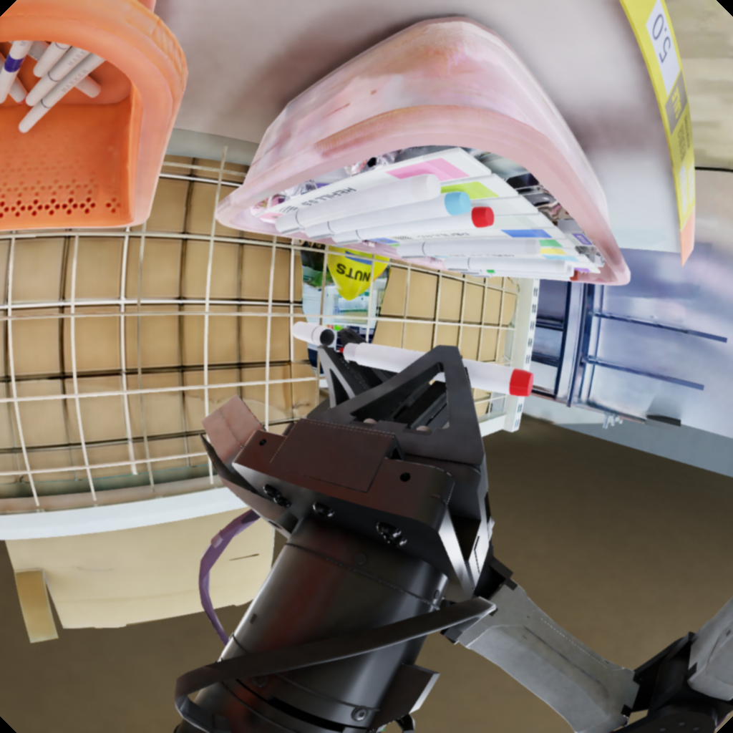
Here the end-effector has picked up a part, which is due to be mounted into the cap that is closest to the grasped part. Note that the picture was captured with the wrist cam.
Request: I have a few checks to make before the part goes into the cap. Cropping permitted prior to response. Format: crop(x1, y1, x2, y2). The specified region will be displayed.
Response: crop(290, 280, 390, 380)
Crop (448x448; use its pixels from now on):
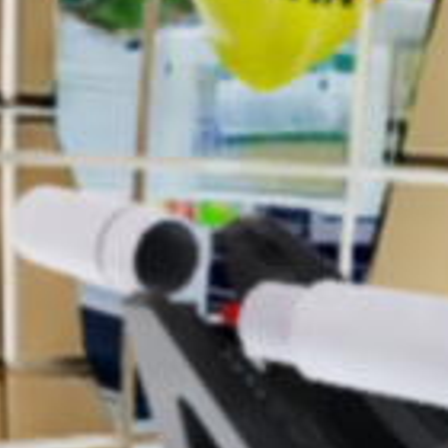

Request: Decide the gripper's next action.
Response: Tilt the part's tail end 5 degrees toward the bottom of the picture and 12 degrees nearer to the camera, pivoting on its leading end. Shift the part 5.3 mm toward the top of the picture and 1.8 mm further from the camera. Then push it straight in.
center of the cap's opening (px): (166, 257)
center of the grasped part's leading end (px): (222, 312)
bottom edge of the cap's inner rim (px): (155, 294)
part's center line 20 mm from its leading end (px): (334, 332)
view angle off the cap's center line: 33 degrees
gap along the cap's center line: 20.2 mm
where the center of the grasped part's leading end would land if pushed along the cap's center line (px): (147, 288)
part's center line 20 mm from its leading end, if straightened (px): (309, 339)
